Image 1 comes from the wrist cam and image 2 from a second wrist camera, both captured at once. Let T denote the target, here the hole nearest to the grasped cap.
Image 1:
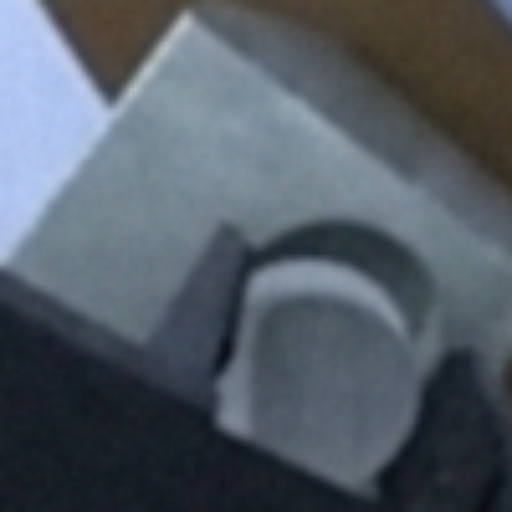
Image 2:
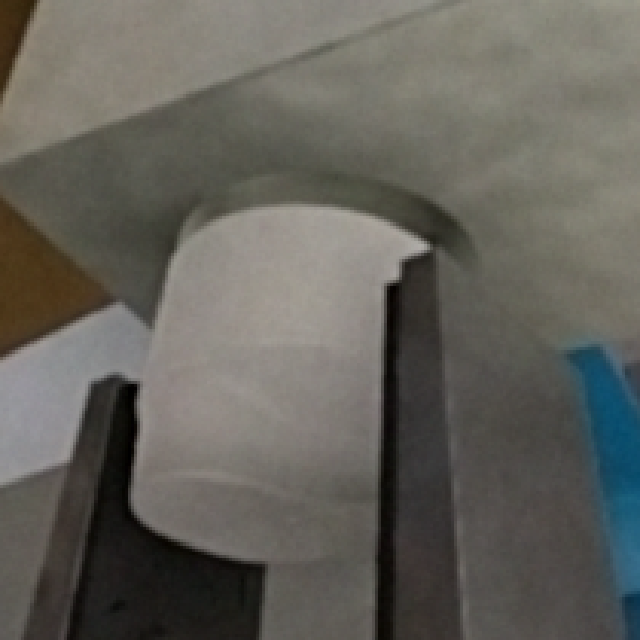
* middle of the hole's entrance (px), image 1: [334, 322]
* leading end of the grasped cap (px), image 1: [307, 356]
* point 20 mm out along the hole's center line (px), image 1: [337, 367]
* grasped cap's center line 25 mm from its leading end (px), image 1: [305, 420]
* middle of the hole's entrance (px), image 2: [327, 269]
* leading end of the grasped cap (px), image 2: [312, 299]
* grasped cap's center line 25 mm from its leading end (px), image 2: [292, 526]
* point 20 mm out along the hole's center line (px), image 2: [314, 430]
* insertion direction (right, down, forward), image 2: [0.12, -0.70, 0.71]
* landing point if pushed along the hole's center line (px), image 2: [317, 242]
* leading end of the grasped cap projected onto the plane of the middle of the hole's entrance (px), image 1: [307, 339]
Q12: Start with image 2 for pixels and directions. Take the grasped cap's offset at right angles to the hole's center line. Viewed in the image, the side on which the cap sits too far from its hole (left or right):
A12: Left
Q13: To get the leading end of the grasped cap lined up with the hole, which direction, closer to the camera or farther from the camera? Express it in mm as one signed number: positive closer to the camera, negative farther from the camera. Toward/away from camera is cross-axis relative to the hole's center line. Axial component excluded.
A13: -5.1
